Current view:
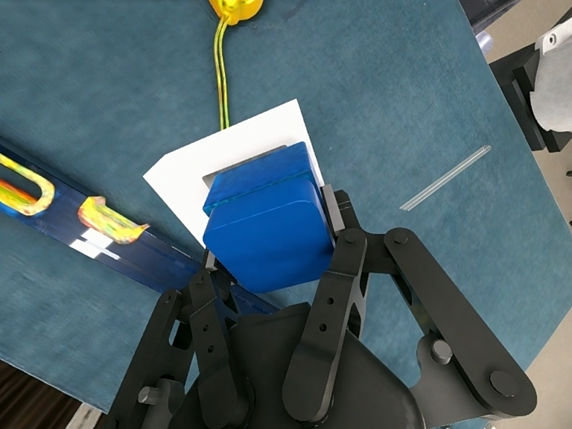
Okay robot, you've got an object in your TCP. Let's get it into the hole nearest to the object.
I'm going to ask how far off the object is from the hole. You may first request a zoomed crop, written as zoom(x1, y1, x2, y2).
zoom(170, 50, 400, 280)
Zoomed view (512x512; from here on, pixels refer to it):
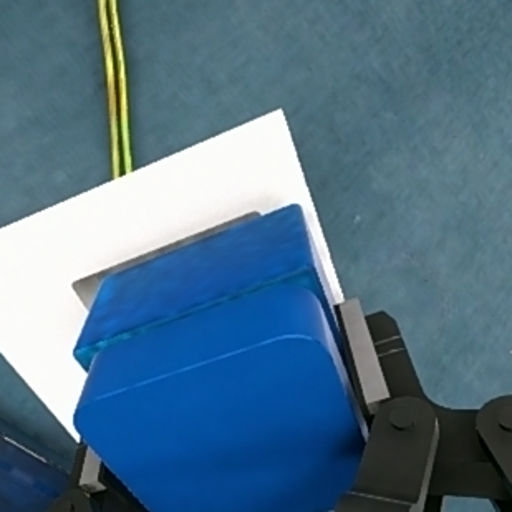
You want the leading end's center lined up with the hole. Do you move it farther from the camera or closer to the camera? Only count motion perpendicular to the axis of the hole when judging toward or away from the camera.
farther
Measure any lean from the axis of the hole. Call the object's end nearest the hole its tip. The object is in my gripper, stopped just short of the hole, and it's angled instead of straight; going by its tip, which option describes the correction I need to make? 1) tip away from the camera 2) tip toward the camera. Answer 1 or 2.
1
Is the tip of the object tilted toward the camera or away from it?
toward
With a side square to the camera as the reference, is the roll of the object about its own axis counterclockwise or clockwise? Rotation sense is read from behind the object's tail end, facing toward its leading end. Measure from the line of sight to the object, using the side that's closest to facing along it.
counterclockwise
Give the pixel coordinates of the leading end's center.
(238, 326)
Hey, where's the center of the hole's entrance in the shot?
(204, 330)
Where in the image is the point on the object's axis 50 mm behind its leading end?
(237, 445)
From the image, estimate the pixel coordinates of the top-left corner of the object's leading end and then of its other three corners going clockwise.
(98, 279), (299, 200), (358, 366), (194, 417)
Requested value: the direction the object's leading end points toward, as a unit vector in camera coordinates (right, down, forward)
[-0.02, -0.64, 0.77]
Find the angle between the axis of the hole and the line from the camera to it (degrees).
33.2 deg
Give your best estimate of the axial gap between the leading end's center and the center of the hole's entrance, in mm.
5.2 mm
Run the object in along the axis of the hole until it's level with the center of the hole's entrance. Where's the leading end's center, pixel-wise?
(238, 317)
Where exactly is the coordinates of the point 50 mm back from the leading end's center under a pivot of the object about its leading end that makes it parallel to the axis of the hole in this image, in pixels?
(236, 438)
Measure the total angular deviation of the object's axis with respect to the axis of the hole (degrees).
2.7 deg
